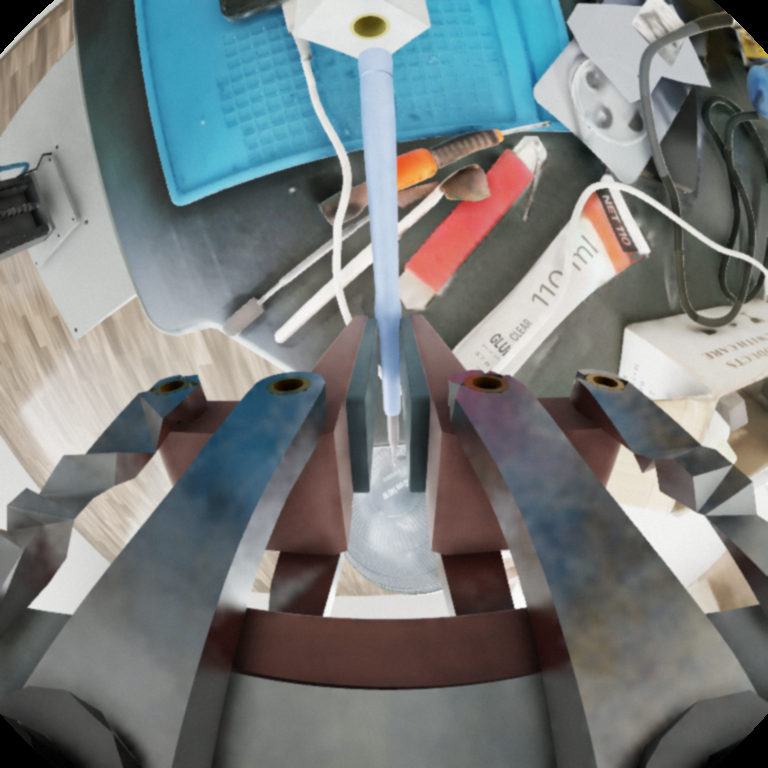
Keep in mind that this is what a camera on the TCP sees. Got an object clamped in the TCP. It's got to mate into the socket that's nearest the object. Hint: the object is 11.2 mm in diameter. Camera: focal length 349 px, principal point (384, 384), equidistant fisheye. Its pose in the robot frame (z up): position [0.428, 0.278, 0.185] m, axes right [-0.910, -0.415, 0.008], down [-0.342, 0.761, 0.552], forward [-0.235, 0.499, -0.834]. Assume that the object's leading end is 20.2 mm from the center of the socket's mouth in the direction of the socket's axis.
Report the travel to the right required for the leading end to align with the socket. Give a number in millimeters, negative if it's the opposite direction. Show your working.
Leading end at (374, 53), socket at (369, 26)
Gap along the axis ≈ 20.2 mm
Pushed straight in, it lands at (372, 20)
Its miss has a component of 2.8 px to the right
Scale that way ≈ 2.82 px/mm
Offset = 2.8 / 2.82 = 1.0 mm
Answer: -1.0
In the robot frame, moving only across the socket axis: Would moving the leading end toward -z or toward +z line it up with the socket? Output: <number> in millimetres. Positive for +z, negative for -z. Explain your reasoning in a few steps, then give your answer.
Move to the right ≈ -1.0 mm, along [-0.89, -0.47, 0.00]
Move further from the camera ≈ 3.2 mm, along [-0.20, 0.38, -0.91]
z: -1.0 × 0.0 + 3.2 × -0.91 = -2.9 mm
Answer: -2.9
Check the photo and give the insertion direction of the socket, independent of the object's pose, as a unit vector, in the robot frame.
[0.42, -0.80, -0.43]
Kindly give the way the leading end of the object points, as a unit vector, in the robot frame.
[0.44, -0.86, -0.25]
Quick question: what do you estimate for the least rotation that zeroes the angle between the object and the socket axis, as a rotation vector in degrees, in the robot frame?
[10, 5, 0]
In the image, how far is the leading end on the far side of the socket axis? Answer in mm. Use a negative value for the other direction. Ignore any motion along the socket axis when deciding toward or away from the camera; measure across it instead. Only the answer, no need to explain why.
-3.2
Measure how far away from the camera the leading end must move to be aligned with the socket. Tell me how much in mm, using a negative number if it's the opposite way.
3.2
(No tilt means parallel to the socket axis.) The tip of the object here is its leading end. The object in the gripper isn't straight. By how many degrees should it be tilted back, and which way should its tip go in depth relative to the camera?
11°, tip away from the camera
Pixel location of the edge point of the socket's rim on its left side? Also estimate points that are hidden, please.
(353, 28)
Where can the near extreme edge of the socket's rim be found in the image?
(369, 15)
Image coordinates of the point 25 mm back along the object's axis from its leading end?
(378, 113)
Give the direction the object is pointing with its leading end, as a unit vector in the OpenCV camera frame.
[-0.05, -0.94, -0.33]
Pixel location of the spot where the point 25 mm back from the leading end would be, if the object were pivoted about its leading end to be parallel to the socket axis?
(378, 106)
